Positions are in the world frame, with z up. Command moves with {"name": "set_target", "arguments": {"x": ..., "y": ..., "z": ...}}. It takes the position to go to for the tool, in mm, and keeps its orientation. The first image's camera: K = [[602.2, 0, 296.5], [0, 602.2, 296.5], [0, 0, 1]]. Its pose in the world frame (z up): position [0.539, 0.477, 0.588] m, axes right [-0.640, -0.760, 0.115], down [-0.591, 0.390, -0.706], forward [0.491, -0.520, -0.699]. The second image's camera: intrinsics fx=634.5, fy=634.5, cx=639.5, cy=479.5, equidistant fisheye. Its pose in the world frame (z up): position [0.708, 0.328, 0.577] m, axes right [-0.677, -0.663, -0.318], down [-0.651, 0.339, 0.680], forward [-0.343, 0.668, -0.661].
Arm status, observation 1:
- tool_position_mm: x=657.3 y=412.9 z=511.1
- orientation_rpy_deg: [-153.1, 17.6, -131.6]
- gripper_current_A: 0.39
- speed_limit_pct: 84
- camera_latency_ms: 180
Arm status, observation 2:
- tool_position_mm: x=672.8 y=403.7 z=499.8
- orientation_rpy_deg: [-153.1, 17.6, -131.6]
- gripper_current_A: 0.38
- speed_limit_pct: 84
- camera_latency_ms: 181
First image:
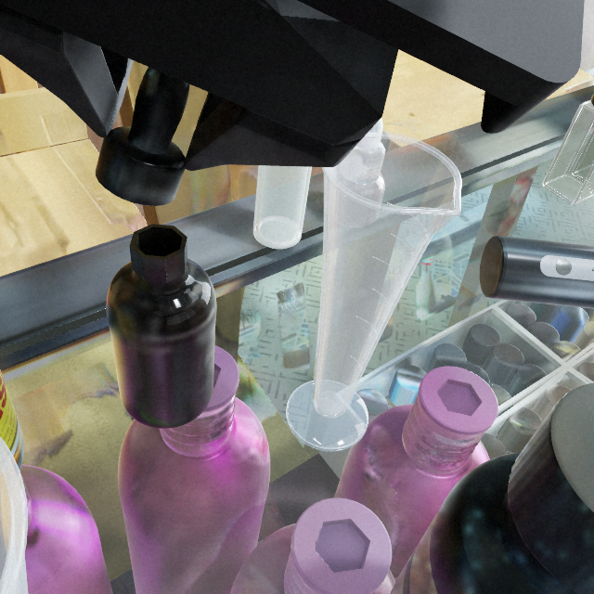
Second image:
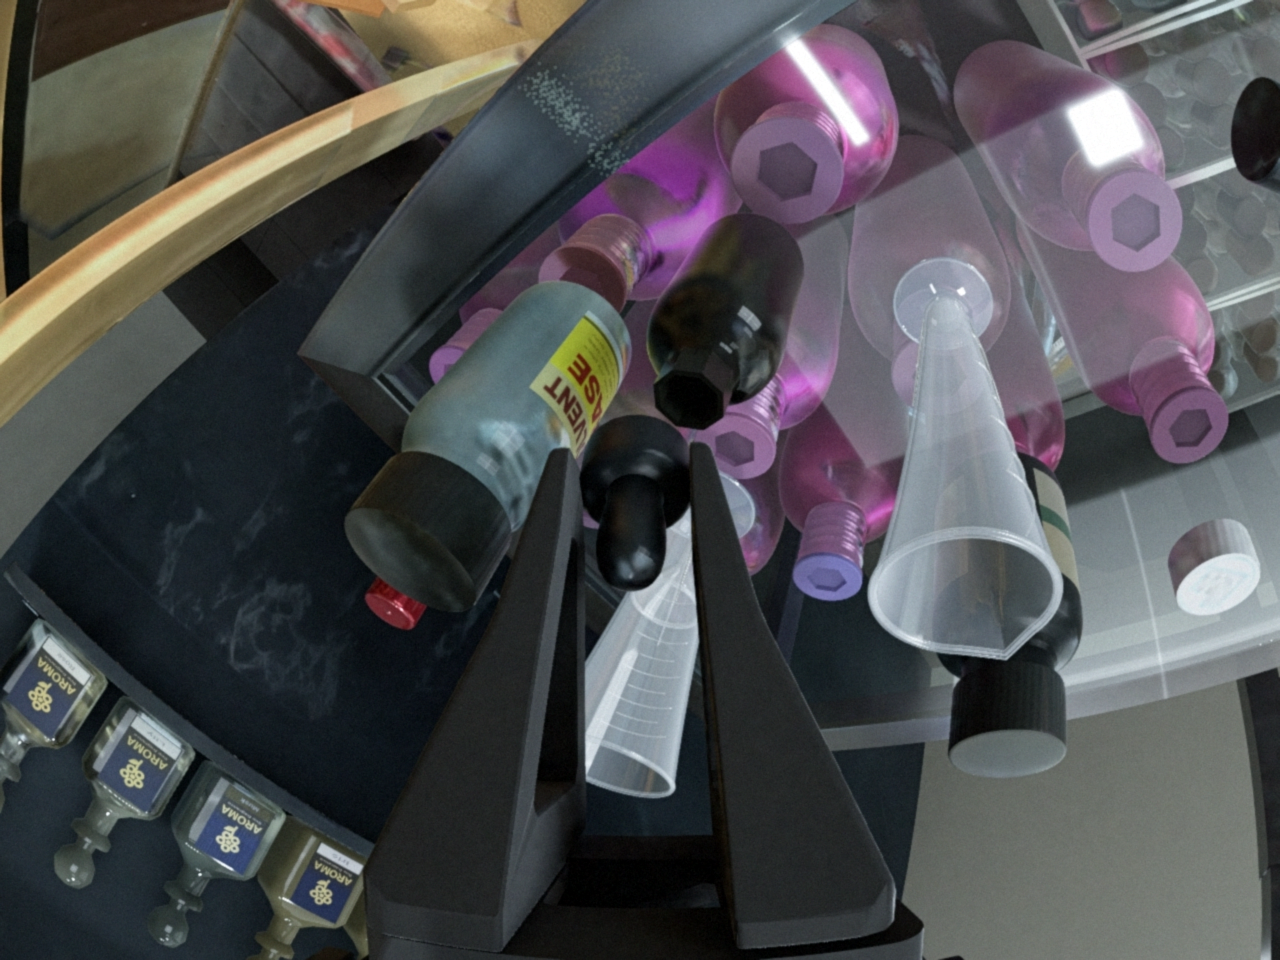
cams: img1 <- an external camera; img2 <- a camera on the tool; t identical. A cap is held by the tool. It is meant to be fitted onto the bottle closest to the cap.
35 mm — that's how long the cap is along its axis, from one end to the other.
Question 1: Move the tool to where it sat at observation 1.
{"name": "set_target", "arguments": {"x": 657.3, "y": 412.9, "z": 511.1}}
